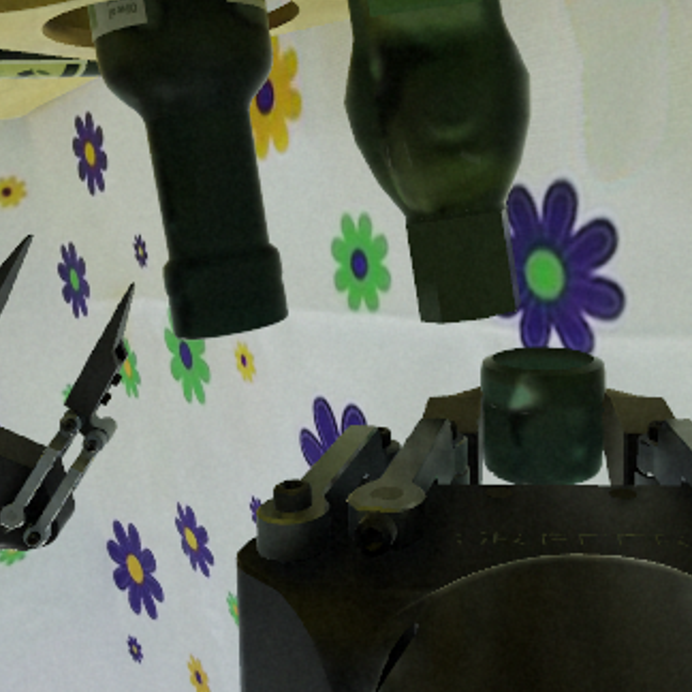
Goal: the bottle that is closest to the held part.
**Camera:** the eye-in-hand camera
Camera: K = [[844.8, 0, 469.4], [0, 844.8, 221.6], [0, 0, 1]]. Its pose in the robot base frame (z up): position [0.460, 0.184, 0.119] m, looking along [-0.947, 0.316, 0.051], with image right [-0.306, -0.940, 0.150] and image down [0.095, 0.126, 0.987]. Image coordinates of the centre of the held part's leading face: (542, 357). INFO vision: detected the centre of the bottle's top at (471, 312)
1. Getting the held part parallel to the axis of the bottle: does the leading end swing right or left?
Left
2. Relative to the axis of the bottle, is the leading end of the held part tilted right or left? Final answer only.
Right
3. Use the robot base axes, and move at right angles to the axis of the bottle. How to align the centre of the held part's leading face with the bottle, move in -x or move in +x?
+x
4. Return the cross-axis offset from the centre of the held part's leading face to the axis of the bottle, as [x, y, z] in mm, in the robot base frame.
[3.4, 16.0, 0.0]
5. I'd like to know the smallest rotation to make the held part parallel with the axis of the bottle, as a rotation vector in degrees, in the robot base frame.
[8, -2, 0]
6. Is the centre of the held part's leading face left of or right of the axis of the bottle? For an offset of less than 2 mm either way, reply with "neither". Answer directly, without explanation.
Right
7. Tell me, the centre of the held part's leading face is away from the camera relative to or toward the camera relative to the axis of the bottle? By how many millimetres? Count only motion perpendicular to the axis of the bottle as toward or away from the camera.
Can't tell exactly from this view: probably between 11.0 mm toward and 3.0 mm away. I'd look again from closer, or from another side.
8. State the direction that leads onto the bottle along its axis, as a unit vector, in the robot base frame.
[0.00, 0.00, -1.00]
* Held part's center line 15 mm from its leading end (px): (542, 415)
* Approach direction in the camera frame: [-0.15, -0.99, -0.05]
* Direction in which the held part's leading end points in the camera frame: [-0.01, -1.00, -0.07]
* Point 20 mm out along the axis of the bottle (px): (483, 388)
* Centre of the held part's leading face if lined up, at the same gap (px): (479, 365)
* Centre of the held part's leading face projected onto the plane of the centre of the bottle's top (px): (534, 304)
